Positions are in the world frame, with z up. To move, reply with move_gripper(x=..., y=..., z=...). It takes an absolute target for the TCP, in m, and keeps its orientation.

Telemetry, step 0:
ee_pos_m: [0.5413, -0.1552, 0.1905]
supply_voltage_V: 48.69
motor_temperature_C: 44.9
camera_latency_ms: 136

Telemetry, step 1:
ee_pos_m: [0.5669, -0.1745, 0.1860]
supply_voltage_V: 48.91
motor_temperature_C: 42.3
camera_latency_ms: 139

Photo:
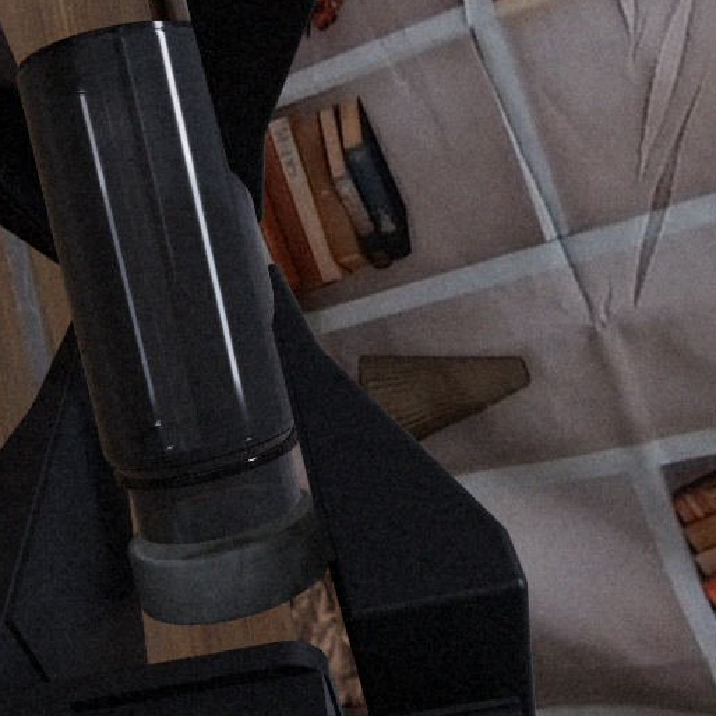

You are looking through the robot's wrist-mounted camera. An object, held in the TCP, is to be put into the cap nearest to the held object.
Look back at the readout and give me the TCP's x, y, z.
[0.5669, -0.1745, 0.1860]

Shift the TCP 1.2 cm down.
move_gripper(x=0.5669, y=-0.1745, z=0.1740)
